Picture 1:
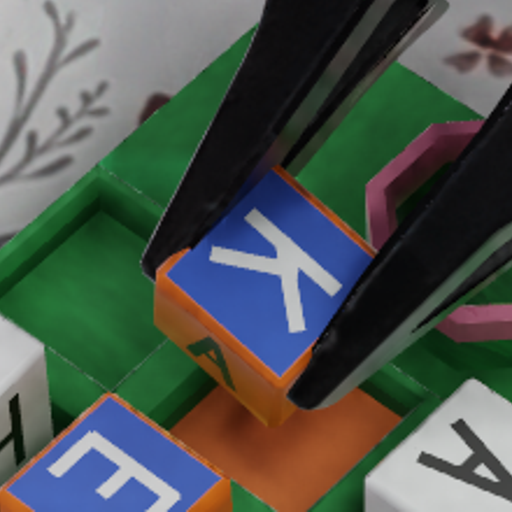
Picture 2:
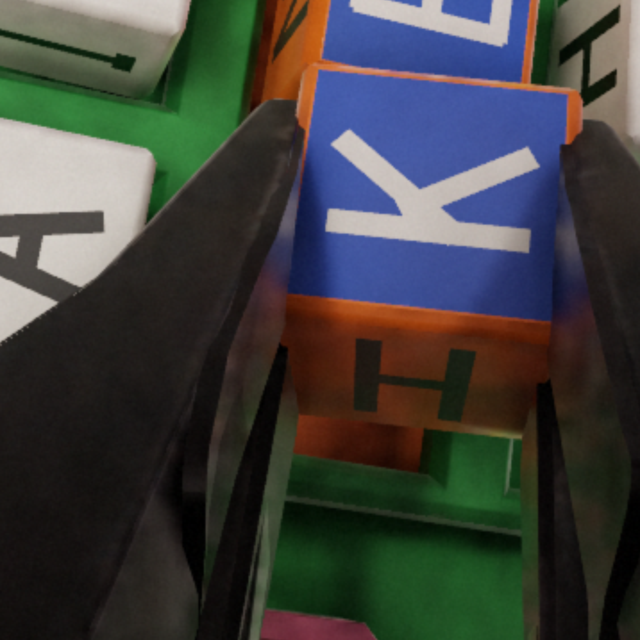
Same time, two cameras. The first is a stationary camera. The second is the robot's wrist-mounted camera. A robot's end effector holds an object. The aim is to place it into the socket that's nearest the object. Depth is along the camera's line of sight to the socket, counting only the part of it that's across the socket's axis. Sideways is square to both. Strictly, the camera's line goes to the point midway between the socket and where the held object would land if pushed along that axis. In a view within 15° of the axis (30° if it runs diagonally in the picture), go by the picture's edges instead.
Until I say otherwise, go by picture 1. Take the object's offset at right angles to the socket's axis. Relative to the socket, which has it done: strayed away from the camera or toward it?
away

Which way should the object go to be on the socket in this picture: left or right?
right

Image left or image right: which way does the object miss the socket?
Image left

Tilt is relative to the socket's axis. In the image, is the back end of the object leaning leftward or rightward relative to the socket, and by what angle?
Rightward, 3°

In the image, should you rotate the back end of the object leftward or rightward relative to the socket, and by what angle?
Leftward, 3°

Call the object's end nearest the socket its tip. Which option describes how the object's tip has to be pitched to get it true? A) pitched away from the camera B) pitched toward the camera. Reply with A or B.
B

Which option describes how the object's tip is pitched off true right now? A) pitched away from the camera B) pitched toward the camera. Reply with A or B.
A

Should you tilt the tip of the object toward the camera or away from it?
toward
